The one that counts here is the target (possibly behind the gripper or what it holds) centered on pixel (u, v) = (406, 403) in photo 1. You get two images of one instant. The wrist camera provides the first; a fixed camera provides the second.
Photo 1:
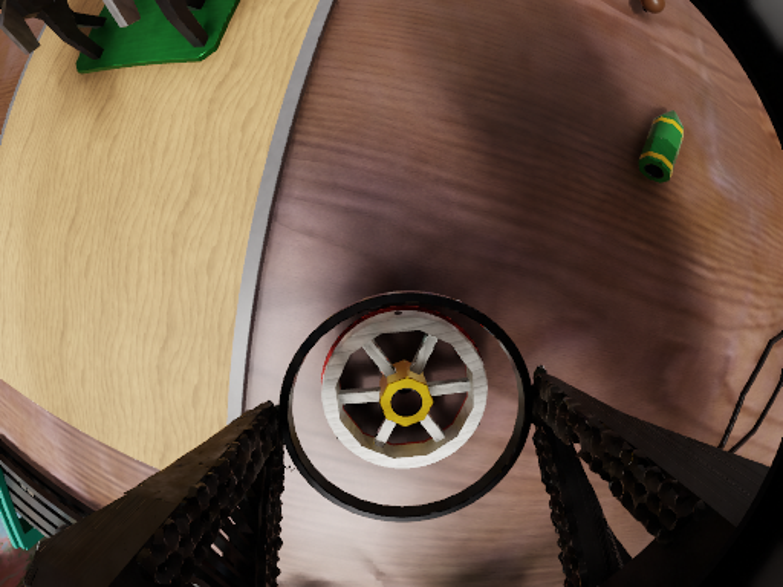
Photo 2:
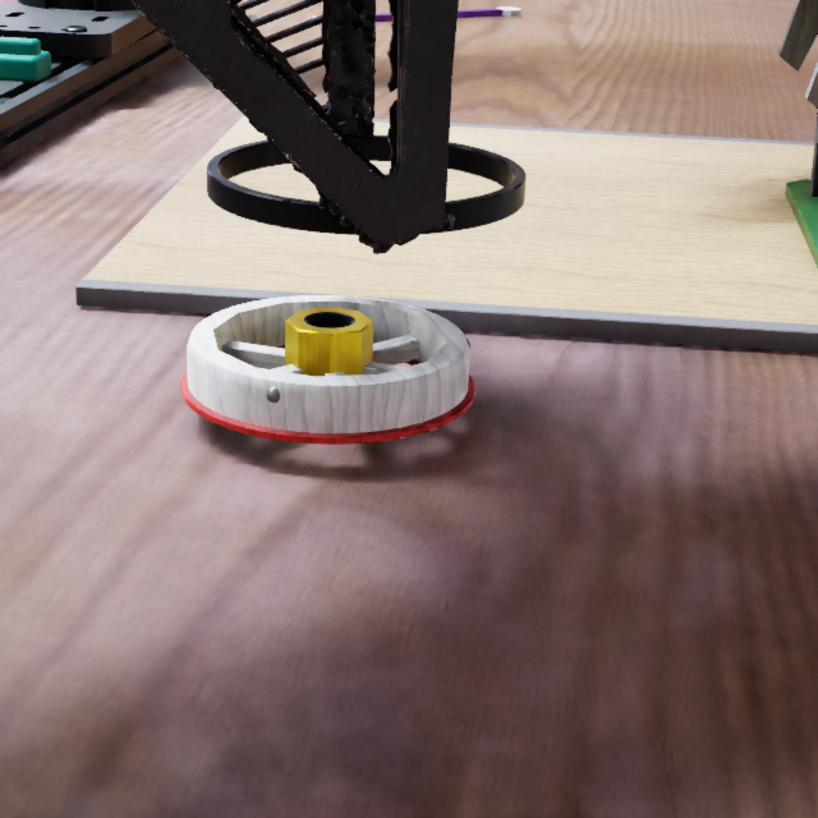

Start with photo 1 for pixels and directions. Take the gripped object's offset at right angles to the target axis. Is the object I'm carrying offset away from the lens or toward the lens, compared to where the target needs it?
It's offset toward the lens.
